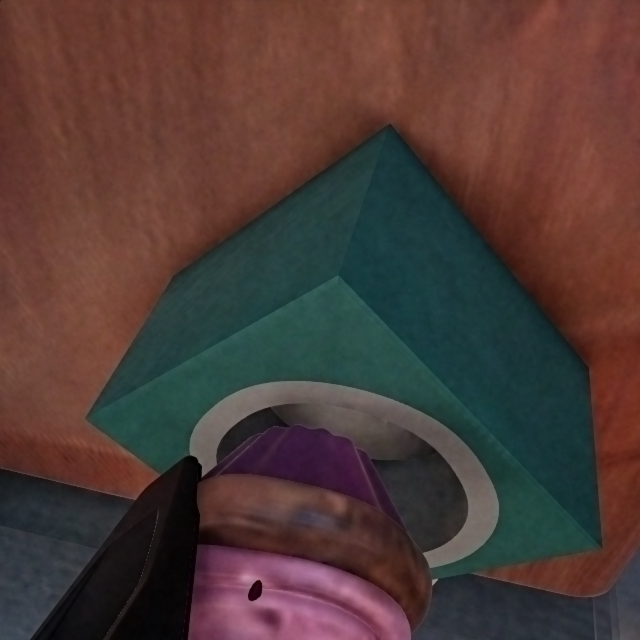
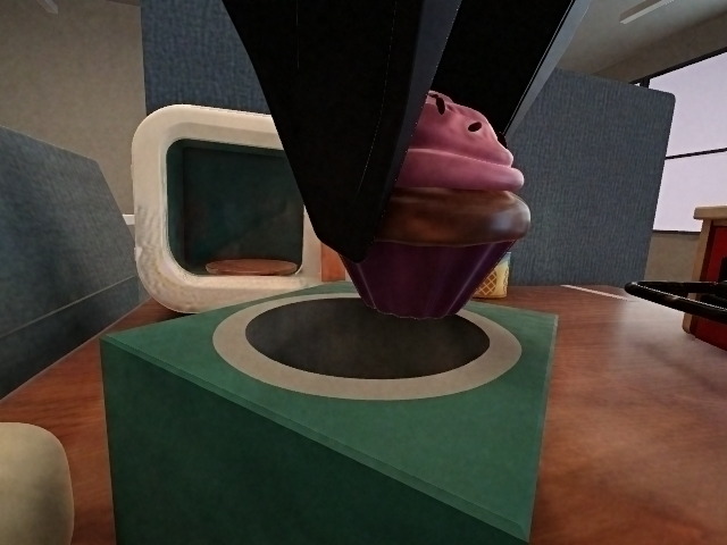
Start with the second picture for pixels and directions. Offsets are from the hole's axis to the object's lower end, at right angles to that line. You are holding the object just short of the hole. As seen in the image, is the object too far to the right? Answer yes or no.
Yes
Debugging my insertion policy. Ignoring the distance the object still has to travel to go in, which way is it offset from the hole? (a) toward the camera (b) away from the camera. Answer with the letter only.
b
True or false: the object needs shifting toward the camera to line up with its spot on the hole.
True
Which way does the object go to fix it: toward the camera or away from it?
Toward the camera, 11 mm.
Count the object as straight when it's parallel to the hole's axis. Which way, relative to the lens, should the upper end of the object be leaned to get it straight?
Away from the lens
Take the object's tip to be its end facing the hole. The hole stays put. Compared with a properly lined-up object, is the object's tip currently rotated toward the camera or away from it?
The tip is rotated 4° away from the camera.
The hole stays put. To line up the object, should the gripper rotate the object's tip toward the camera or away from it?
Rotate the tip 4° toward the camera.
